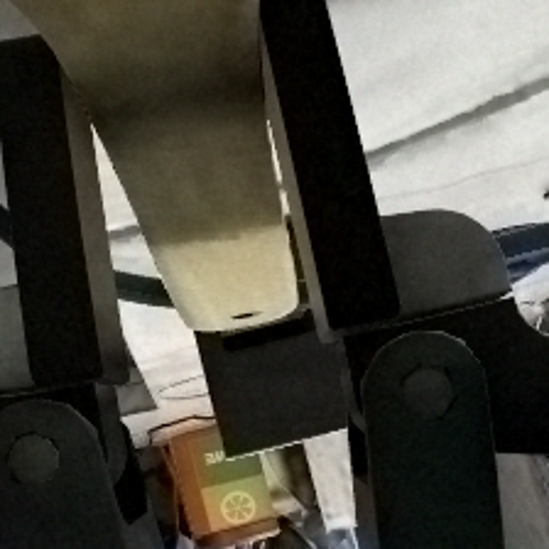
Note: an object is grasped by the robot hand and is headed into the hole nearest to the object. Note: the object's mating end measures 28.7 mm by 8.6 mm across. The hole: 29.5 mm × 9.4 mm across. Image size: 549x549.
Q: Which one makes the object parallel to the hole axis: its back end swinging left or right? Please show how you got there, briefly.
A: Leading end at (242, 312)
50 mm back along its center line: (230, 273)
If it were straight, that would be at (247, 277)
The difference has a component of 17.3 px left
At about 4.57 px/mm, that's 17.3 / 4.57 = 3.8 mm
Its back end leans asin(3.8 / 50) = 4° that way, so its leading end points right
Answer: right
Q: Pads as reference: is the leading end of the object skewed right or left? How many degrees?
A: right, 1°
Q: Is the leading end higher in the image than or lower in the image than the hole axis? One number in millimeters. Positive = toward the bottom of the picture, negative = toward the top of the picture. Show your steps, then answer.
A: Leading end at (242, 312), hole at (267, 327)
Gap along the axis ≈ 46.4 mm
Pushed straight in, it lands at (239, 335)
Its miss has a component of 8.1 px toward the bottom of the picture
Scale that way ≈ 3.12 px/mm
Offset = 8.1 / 3.12 = 2.6 mm
Answer: 2.6
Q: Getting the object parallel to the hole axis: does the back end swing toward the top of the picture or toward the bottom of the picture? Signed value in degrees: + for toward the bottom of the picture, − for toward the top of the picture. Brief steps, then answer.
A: Leading end at (242, 312)
50 mm back along its center line: (230, 273)
If it were straight, that would be at (247, 277)
The difference has a component of 3.6 px toward the top of the picture
At about 4.42 px/mm, that's 3.6 / 4.42 = 0.8 mm
Its back end leans asin(0.8 / 50) = 1° that way, so its leading end points toward the bottom of the picture
Answer: 1
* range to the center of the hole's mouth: 31.8 cm
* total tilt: 4°
